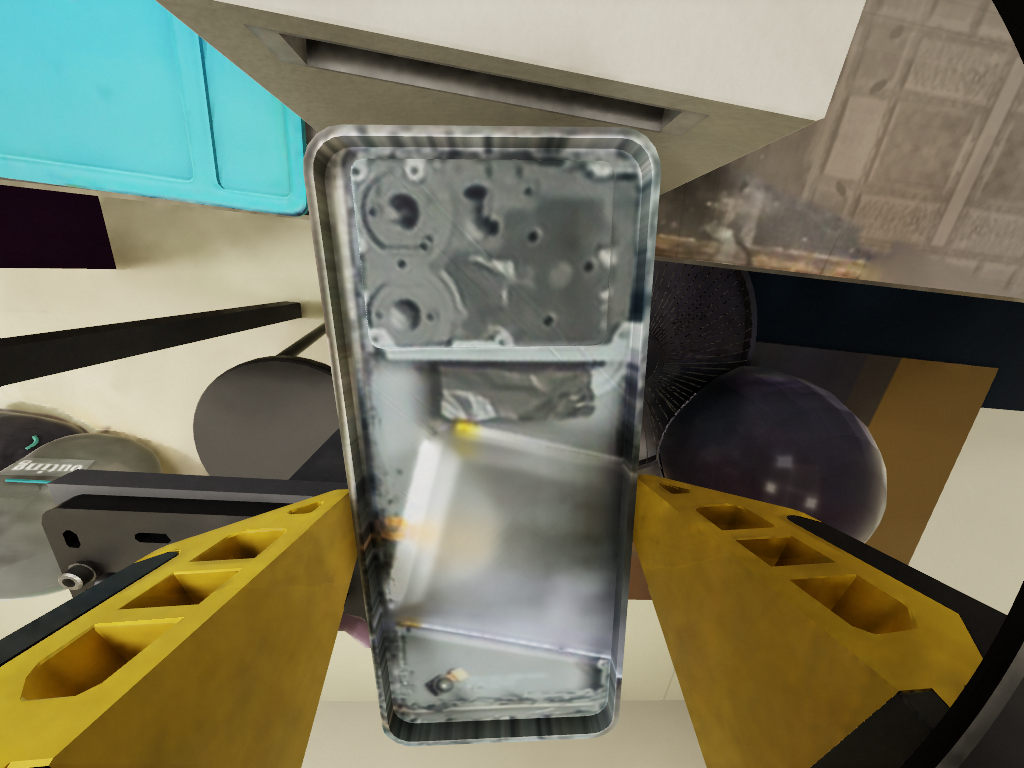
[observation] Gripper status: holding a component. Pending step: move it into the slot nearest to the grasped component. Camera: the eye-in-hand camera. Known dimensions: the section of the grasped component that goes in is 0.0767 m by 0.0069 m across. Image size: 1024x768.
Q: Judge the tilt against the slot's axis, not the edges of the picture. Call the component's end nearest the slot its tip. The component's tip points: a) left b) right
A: a
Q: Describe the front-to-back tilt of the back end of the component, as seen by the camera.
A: Leaning toward the camera
